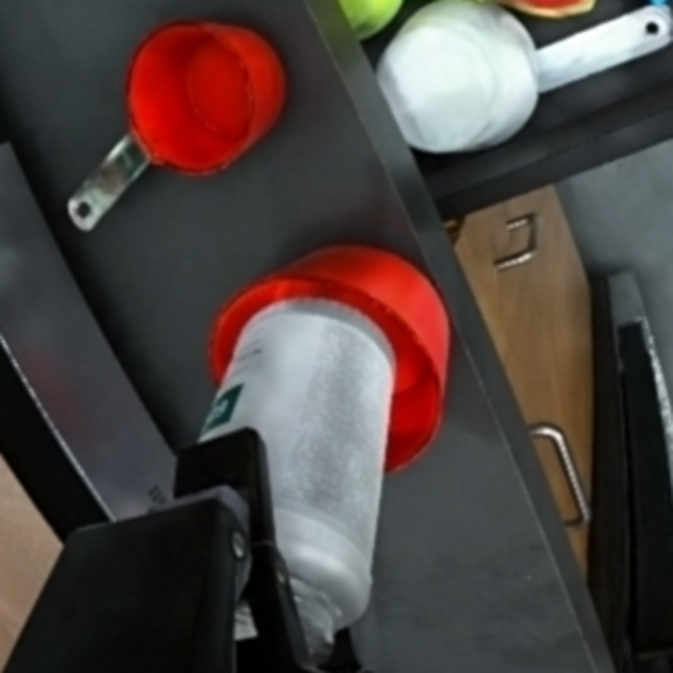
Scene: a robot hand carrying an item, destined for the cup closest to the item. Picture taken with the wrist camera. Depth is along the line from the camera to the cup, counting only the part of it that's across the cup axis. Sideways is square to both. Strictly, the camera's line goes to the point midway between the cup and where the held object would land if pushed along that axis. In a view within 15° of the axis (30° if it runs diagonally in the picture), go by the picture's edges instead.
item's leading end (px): (317, 356)
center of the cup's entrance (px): (317, 387)
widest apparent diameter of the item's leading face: 150 px
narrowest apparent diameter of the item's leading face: 111 px
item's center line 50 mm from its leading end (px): (287, 470)
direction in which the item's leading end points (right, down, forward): [0.17, -0.42, 0.89]
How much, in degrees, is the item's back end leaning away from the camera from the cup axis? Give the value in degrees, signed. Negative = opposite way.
1
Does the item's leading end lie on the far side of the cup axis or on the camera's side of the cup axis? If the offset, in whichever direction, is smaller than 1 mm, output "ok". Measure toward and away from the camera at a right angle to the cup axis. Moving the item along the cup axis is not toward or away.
camera's side
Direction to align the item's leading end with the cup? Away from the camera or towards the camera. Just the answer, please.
away
